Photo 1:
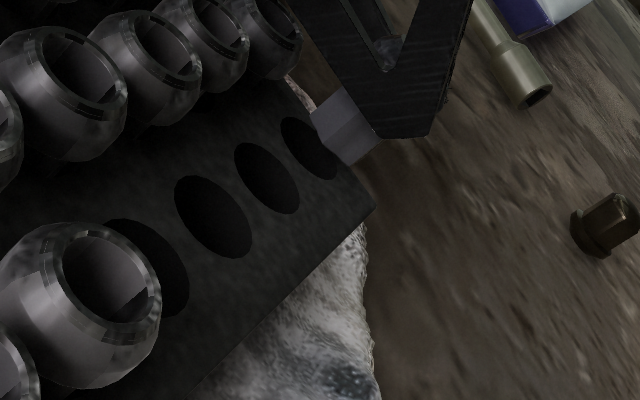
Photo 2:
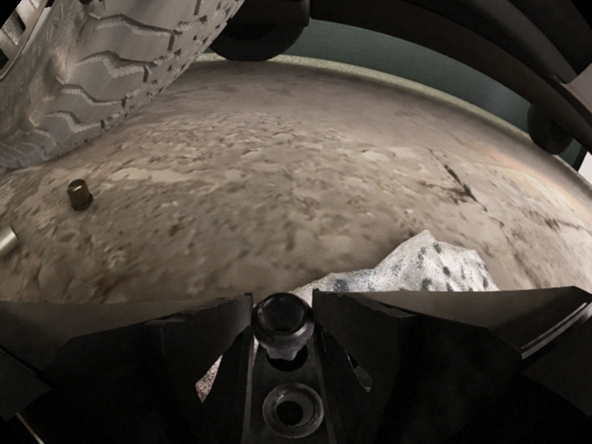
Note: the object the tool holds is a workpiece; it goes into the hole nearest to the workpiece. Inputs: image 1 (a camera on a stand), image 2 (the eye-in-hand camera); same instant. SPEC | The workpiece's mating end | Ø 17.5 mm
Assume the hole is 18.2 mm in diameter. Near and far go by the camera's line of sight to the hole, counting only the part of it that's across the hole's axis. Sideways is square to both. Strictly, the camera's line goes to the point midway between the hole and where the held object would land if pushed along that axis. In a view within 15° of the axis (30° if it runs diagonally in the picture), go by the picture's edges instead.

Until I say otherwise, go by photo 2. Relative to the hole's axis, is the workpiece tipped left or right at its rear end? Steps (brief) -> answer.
Leading end at (283, 343)
20 mm back along its center line: (282, 323)
If it were straight, that would be at (287, 323)
The difference has a component of 4.4 px left
At about 2.88 px/mm, that's 4.4 / 2.88 = 1.5 mm
Its rear end leans asin(1.5 / 20) = 4° that way, so its leading end points right
Answer: left
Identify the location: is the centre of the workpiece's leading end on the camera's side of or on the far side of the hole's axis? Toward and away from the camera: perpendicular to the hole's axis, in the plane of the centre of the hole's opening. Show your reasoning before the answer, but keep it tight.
Photo 2: leading end at (283, 343), hole at (286, 352)
Photo 1: leading end at (334, 139), hole at (309, 148)
Let g be the gap along the axis, d the offset away from photo 2's camera, and s the offset to the right in photo 2
s ≈ -2.3 mm
In photo 2 it looks 3.4 mm out along the axis: 0.33 g + 0.94 d + 0.03 s = 3.4
In photo 1 it looks 5.8 mm out along the axis: 0.9 g - 0.1 d - 0.42 s = 5.8
Solving: g = 5.6 mm, d = 1.7 mm
Answer: far side
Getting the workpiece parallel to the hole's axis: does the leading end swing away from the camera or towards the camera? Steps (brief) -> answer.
If it were straight, the workpiece would be seen about 21° from end-on
It's seen about 20° from end-on
Its rear end leans 21 - 20 = 1° towards the camera, so its leading end points away from the camera
Answer: towards
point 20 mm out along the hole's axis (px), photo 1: (370, 96)
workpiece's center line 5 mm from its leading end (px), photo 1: (349, 126)
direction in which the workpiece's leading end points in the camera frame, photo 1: [-0.71, 0.58, 0.39]
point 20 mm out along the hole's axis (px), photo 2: (291, 335)
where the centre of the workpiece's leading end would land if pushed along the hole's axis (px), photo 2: (282, 347)
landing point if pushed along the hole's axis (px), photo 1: (317, 153)
